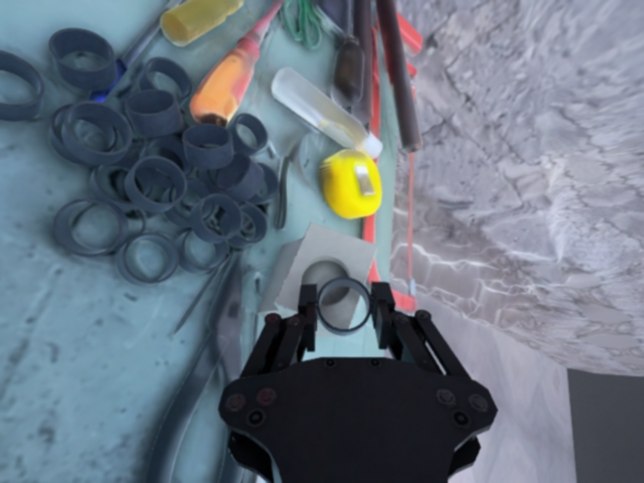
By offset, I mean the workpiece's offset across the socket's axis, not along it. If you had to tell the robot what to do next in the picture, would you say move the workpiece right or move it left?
I'd say move it left.
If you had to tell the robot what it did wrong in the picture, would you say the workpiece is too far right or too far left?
I'd say it's too far right.
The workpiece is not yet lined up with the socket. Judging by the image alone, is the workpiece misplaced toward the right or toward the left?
Toward the right
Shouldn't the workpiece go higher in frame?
Yes
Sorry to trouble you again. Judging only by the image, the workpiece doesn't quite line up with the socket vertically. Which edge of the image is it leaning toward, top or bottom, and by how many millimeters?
Bottom, 20.6 mm
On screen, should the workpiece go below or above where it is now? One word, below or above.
above
